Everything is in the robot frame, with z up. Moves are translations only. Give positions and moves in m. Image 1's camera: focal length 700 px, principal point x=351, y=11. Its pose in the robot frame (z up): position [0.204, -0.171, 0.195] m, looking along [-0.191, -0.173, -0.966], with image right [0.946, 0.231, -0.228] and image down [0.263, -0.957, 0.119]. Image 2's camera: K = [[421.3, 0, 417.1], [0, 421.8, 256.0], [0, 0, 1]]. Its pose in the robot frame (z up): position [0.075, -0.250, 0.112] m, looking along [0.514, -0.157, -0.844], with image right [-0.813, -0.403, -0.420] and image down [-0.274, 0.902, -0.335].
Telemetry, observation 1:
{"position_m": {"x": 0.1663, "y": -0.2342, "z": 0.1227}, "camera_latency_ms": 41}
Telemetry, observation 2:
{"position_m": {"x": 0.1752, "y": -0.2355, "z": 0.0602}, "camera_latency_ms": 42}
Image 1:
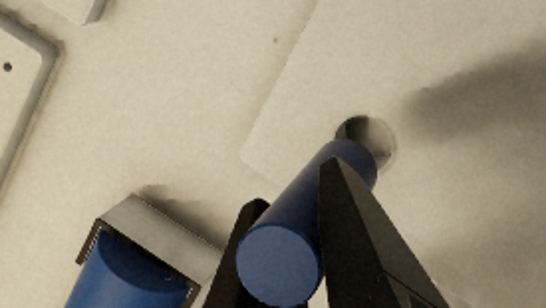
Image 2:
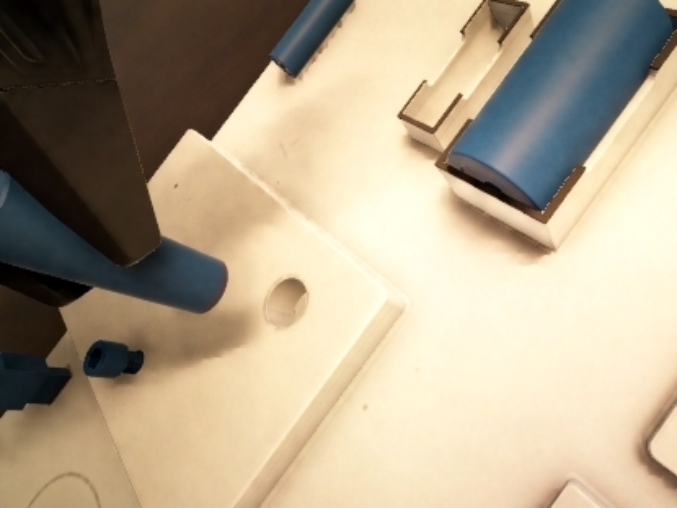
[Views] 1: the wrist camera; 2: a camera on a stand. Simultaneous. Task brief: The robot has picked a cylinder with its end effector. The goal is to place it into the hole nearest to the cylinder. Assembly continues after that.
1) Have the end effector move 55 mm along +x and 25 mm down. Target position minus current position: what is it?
{"x": 0.0550, "y": 0.0000, "z": -0.0250}

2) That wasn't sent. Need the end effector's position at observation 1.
{"x": 0.1663, "y": -0.2342, "z": 0.1227}

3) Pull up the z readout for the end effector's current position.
0.0602
